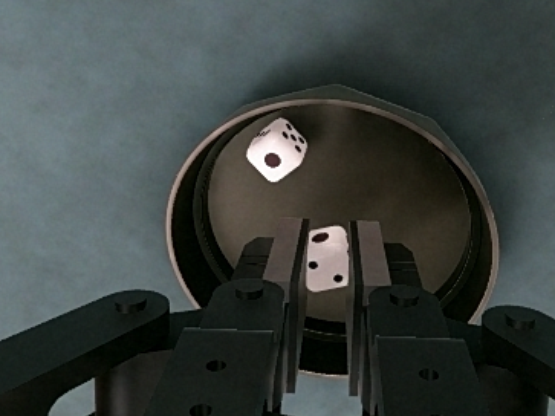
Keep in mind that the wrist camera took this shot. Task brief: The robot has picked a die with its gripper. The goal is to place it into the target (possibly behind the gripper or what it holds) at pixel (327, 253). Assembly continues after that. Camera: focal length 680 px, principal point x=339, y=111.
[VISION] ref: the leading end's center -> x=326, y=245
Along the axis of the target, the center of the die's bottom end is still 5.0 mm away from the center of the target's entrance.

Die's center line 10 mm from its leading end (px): x=325, y=269
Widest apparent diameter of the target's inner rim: 325 px
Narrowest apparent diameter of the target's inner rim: 266 px
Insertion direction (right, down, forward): [0.13, -0.41, 0.91]
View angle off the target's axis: 37 deg
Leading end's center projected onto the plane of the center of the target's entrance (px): x=329, y=233
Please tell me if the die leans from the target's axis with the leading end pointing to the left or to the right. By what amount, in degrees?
6 deg left
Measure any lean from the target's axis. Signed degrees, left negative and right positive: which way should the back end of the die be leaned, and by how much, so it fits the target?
-6°
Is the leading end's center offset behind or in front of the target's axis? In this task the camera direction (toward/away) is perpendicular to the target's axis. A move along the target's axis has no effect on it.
In front
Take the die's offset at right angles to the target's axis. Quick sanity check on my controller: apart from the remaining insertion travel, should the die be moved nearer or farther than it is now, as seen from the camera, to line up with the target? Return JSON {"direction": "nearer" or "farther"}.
{"direction": "farther"}
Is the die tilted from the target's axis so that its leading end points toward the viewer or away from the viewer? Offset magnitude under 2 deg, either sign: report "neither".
Away
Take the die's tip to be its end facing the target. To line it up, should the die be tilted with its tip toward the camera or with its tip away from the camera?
Tilt it 5° with its tip toward the camera.
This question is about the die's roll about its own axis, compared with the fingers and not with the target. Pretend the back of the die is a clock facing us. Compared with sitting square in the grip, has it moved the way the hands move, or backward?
It has moved backward, 16°.
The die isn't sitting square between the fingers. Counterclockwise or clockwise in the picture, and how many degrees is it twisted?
Counterclockwise, 16°
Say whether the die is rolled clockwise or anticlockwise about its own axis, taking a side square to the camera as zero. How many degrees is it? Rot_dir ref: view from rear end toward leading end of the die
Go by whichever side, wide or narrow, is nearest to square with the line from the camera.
15 deg anticlockwise
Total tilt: 8 deg
